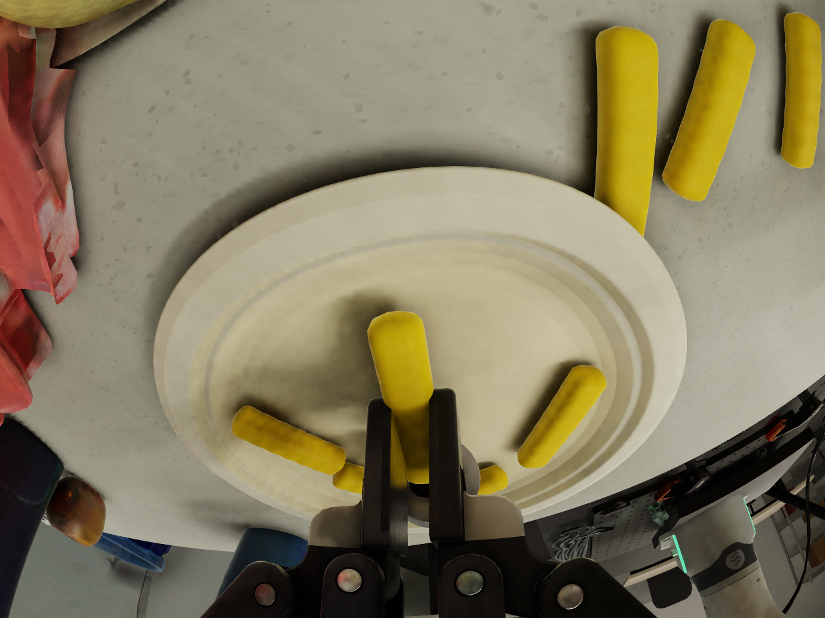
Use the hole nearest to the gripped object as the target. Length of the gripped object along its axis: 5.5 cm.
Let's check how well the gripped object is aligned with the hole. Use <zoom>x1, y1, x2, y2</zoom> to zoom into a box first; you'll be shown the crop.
<zoom>310, 360, 490, 540</zoom>
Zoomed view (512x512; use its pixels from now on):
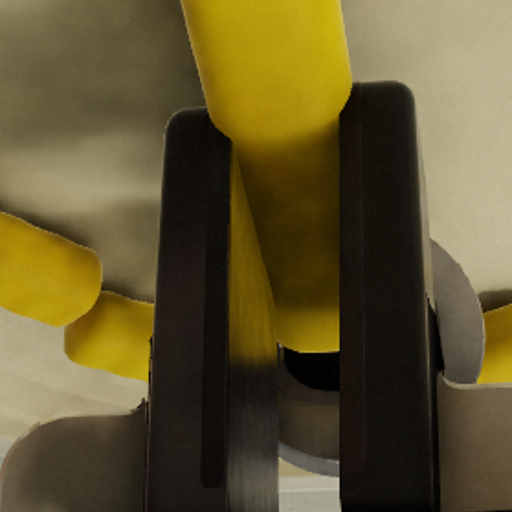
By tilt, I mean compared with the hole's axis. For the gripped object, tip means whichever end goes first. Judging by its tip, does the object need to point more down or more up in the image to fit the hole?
up
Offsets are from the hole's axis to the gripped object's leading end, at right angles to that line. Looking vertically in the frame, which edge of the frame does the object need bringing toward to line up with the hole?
The top edge
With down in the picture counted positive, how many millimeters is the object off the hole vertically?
0.7 mm
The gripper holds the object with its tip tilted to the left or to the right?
The tip is tilted to the right.
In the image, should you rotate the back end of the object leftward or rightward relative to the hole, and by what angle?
Rightward, 7°
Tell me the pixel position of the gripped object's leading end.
[330, 330]
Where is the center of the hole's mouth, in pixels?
[352, 334]
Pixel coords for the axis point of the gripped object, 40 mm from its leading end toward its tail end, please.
[267, 30]
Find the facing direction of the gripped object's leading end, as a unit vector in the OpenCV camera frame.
[0.15, 0.89, 0.42]
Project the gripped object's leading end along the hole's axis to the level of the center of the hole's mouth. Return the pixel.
[330, 340]
